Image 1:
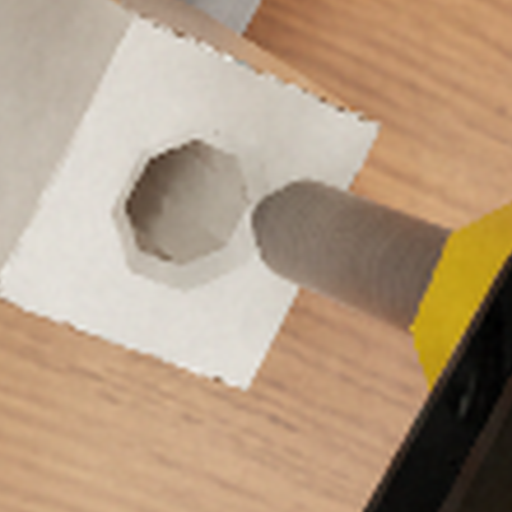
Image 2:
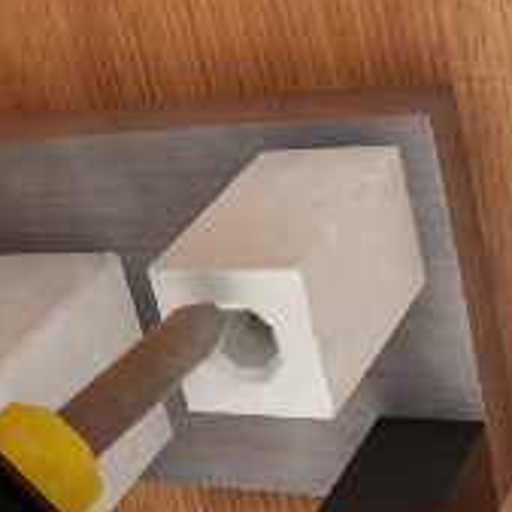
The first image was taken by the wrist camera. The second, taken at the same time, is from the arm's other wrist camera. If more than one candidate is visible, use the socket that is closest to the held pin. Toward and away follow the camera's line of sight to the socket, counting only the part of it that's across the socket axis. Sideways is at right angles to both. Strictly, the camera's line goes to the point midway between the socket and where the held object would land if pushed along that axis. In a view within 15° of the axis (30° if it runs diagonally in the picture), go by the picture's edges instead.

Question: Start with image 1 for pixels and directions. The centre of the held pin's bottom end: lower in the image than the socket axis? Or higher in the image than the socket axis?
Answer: lower
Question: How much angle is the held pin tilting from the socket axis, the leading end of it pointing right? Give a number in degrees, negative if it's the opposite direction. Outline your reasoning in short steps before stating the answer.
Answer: Leading end at x=273, y=218
20 mm back along its center line: x=399, y=269
If it were straight, that would be at x=381, y=304
The difference has a component of 19.7 px right
At about 12.78 px/mm, that's 19.7 / 12.78 = 1.5 mm
Its back end leans asin(1.5 / 20) = 4° that way, so its leading end points left
Final answer: -4
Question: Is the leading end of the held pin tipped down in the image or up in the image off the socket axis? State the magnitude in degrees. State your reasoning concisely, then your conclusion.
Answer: Leading end at x=273, y=218
20 mm back along its center line: x=399, y=269
If it were straight, that would be at x=381, y=304
The difference has a component of 29.6 px up in the image
At about 12.96 px/mm, that's 29.6 / 12.96 = 2.3 mm
Its back end leans asin(2.3 / 20) = 7° that way, so its leading end points down in the image
Final answer: down, 7°
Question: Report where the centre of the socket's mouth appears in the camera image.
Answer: x=194, y=208
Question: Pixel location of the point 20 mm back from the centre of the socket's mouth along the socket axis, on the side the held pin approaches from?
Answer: x=296, y=294
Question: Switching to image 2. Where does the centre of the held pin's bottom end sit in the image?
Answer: x=213, y=314
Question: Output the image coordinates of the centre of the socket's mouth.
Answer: x=240, y=344
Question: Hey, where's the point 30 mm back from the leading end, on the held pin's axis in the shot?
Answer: x=80, y=431
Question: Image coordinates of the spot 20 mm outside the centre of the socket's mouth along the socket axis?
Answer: x=175, y=423
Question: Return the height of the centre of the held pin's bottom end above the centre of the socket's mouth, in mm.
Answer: 1.7 mm
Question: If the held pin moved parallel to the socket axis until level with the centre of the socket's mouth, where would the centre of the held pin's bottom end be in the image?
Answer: x=218, y=308
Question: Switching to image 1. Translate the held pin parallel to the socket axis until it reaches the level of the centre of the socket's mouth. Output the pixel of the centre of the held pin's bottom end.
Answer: x=264, y=211
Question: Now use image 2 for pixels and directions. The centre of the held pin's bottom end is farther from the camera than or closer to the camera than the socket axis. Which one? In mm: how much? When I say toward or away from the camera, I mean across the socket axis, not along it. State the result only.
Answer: closer, 2.4 mm
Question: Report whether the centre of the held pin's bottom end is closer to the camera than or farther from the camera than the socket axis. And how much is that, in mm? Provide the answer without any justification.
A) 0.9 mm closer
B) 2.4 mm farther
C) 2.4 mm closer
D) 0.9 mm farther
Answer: C
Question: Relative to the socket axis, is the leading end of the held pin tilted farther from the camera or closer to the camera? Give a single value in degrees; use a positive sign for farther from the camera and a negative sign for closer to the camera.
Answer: -6
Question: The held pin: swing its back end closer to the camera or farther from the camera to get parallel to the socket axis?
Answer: closer
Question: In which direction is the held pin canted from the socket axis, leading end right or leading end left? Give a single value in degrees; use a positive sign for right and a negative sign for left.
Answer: 6
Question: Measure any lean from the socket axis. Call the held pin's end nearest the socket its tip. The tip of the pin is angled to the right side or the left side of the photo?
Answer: It is angled to the right side.
